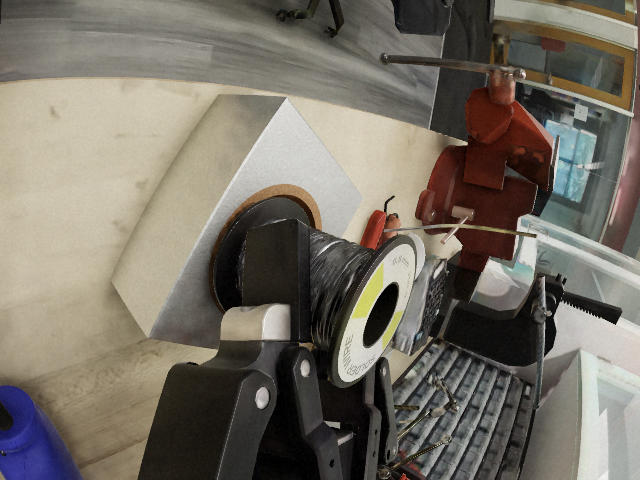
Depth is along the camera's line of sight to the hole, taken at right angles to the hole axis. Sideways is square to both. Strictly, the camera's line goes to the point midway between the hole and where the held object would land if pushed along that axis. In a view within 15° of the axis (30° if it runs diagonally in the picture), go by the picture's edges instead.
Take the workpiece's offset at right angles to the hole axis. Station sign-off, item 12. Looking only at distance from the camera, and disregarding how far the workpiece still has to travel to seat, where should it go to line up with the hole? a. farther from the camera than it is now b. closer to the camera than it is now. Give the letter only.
a

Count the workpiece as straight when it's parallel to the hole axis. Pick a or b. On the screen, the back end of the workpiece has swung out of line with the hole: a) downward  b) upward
b

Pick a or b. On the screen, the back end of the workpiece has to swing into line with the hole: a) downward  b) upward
a

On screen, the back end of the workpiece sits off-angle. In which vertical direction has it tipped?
Up
